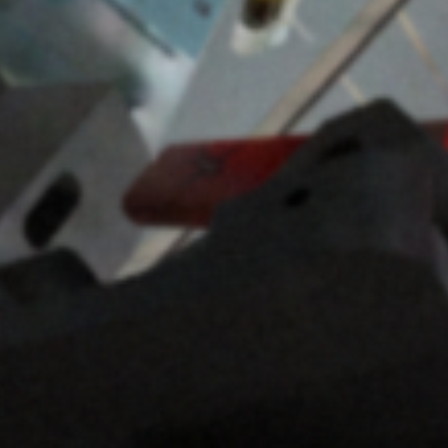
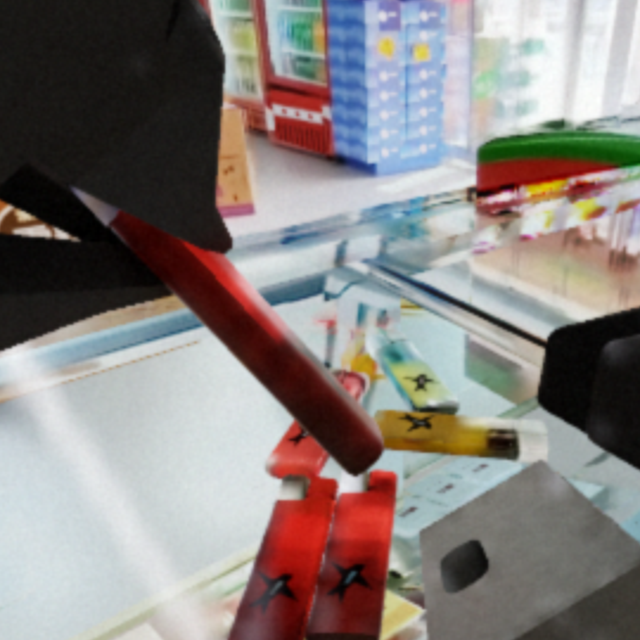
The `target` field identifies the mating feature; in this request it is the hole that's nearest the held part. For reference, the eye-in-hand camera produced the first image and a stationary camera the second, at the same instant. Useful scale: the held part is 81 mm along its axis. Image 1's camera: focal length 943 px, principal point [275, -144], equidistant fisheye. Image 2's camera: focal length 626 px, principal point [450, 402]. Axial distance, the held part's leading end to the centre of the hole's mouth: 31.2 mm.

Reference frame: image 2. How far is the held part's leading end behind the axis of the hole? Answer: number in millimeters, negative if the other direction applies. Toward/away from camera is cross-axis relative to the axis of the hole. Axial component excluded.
5
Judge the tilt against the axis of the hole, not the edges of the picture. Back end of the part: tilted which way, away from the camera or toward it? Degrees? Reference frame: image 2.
Toward the camera, 9°
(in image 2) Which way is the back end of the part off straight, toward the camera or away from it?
Toward the camera, by 9°.
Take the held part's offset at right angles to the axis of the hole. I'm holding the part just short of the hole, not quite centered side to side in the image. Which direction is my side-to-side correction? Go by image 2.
Rightward.
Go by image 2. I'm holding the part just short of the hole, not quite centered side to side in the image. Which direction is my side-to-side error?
Leftward.
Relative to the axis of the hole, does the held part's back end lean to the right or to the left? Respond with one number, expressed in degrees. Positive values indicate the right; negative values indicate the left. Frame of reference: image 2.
-11
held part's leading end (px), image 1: [153, 184]
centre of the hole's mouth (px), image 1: [52, 209]
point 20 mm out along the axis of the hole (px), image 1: [115, 213]
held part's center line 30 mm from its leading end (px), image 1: [246, 183]
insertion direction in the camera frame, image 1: [-0.87, 0.18, 0.46]
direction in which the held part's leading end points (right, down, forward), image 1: [-0.73, 0.25, 0.64]
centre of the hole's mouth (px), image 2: [463, 564]
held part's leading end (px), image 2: [368, 452]
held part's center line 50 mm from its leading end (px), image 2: [200, 273]
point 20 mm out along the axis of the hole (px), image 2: [416, 487]
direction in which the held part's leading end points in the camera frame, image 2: [0.62, 0.73, 0.29]
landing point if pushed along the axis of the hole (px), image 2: [440, 569]
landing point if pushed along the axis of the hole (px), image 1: [52, 181]
